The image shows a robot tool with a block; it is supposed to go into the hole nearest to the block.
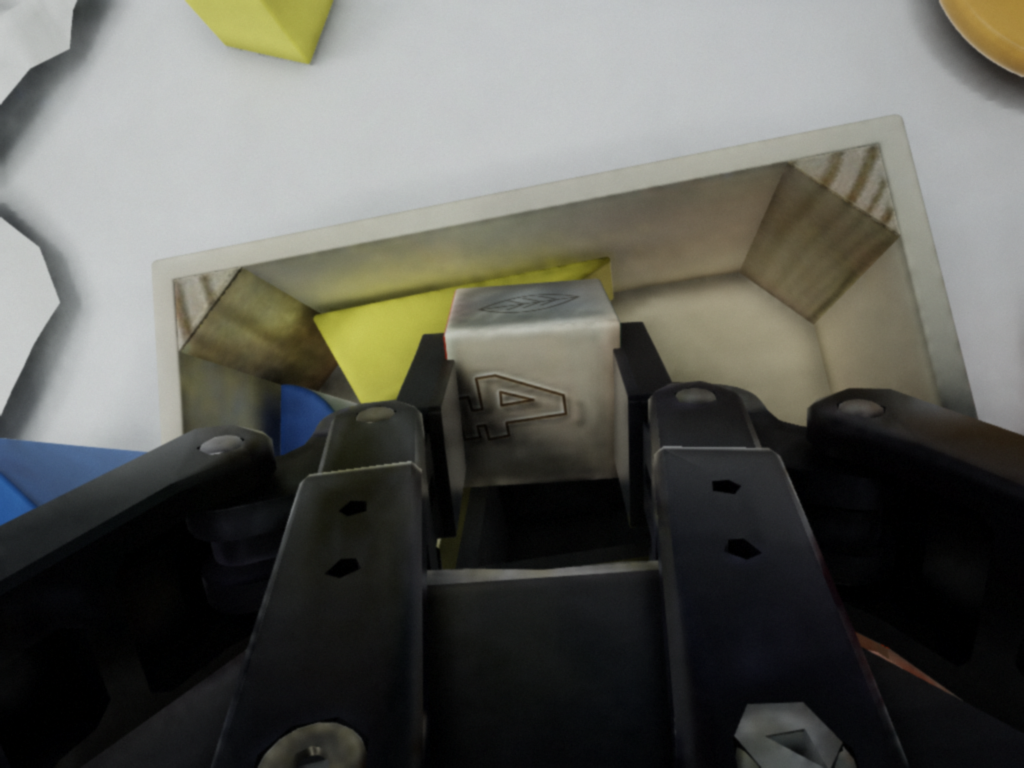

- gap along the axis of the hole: 2 mm
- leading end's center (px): (537,447)
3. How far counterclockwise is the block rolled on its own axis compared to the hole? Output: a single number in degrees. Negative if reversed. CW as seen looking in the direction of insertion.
4
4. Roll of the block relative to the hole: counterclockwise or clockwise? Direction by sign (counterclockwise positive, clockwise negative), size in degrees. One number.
4
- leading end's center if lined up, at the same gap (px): (569,484)
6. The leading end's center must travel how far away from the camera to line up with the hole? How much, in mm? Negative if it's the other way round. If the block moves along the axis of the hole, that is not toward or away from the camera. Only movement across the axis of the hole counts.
-16
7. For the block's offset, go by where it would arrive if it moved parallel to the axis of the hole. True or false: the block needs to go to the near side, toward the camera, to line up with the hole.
True
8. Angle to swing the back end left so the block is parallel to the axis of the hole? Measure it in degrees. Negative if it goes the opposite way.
9
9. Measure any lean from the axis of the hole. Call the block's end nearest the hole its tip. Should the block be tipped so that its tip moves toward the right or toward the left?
Its tip should move toward the right.
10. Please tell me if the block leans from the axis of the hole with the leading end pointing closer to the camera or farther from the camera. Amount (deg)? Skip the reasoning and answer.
closer, 1°
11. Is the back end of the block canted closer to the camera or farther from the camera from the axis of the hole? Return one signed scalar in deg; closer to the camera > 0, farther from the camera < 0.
-1
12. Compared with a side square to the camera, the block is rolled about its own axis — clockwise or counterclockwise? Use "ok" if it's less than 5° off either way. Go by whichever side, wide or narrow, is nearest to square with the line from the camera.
ok
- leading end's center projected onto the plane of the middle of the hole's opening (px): (540,458)
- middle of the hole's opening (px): (572,495)
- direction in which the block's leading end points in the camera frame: [0.07, 0.93, 0.37]
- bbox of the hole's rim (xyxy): [475, 436, 677, 567]
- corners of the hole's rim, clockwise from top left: (491,464), (651,436), (677,536), (475,567)
